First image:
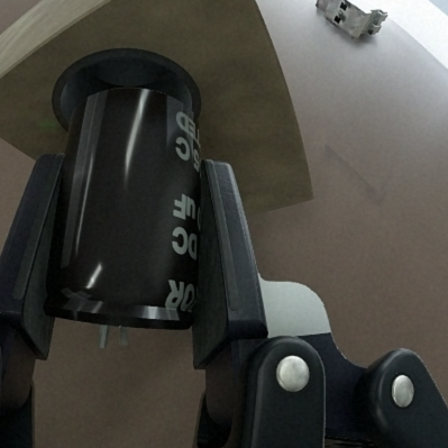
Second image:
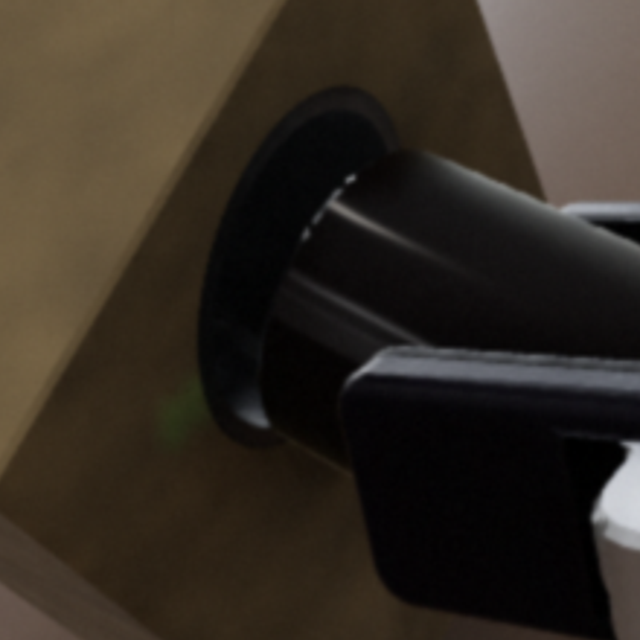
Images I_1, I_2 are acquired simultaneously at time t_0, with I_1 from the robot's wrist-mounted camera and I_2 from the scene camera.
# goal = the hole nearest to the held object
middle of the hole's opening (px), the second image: (310, 270)
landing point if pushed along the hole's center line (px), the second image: (323, 283)
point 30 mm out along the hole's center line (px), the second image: (605, 363)
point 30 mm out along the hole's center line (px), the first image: (121, 227)
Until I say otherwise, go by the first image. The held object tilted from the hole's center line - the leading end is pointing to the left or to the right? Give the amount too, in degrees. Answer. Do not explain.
4 degrees right
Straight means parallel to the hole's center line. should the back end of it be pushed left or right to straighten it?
right
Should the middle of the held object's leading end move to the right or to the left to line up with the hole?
left
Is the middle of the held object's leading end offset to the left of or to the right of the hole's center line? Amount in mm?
2.2 mm right
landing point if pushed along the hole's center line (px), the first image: (135, 116)
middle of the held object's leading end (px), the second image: (352, 292)
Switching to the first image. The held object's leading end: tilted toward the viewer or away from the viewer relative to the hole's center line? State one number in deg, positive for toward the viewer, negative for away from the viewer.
7
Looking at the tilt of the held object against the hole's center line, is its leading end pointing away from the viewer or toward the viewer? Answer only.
toward
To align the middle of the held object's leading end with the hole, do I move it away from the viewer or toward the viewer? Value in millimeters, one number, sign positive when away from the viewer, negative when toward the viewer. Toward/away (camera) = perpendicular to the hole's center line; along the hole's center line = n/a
-2.4
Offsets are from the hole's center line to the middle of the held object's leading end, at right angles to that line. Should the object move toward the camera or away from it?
toward
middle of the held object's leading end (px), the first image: (135, 126)
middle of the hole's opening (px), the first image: (126, 109)
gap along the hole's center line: 3.3 mm
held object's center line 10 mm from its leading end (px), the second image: (439, 336)
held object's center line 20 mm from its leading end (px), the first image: (127, 206)
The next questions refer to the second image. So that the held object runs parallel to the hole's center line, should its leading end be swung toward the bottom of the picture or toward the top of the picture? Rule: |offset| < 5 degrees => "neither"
down
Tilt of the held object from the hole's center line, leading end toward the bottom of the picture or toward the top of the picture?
up
